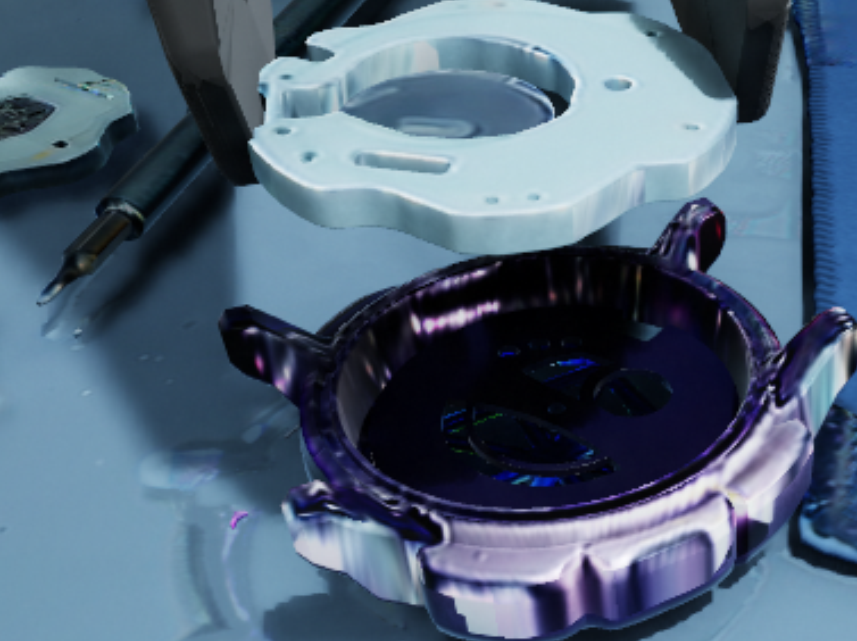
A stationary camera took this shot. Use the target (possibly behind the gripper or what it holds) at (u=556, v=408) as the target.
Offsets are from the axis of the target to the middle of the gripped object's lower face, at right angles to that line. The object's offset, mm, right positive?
-2 mm

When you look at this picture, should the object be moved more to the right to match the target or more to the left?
right

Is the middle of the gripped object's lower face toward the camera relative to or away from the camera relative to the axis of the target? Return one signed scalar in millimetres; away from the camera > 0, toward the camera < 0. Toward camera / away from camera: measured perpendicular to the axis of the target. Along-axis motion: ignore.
-2

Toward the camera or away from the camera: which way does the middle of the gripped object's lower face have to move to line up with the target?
away

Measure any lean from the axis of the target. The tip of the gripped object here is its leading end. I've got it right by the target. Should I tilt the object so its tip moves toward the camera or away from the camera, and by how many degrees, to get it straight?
Tip toward the camera, 2°

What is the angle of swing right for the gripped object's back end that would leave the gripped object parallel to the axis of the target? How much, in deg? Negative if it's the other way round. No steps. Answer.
-2

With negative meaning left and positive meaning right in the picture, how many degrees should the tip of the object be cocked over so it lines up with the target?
2°

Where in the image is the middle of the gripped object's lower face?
[499, 125]

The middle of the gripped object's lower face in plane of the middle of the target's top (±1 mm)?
no

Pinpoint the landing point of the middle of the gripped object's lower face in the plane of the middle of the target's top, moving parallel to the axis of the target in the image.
[536, 424]

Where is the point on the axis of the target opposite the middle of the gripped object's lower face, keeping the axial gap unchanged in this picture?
[523, 111]
